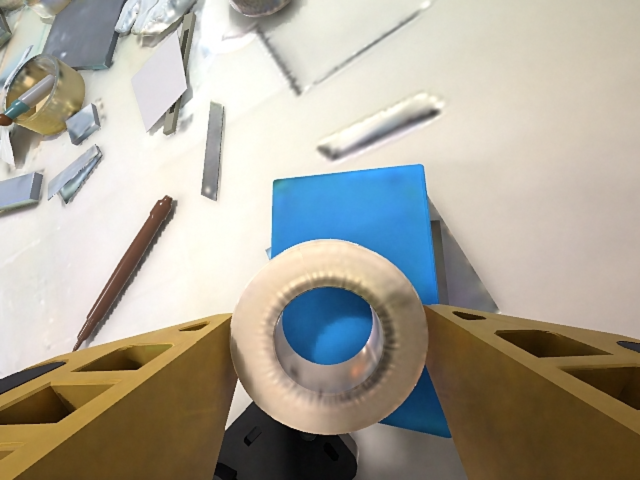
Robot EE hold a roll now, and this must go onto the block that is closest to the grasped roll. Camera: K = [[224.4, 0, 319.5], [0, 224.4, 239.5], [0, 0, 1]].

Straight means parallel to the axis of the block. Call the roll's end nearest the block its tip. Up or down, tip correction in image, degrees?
Down 12°

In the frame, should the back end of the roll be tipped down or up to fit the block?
up

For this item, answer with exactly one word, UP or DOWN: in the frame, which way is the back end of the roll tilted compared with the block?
DOWN

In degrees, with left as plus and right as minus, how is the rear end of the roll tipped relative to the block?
-14°

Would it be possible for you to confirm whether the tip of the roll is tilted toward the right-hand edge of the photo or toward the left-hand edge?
It is tilted toward the left-hand edge.

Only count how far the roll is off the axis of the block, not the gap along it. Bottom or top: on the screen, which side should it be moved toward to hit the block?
top

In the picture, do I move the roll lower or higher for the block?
Move it higher in the picture.

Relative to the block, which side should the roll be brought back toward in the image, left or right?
Right
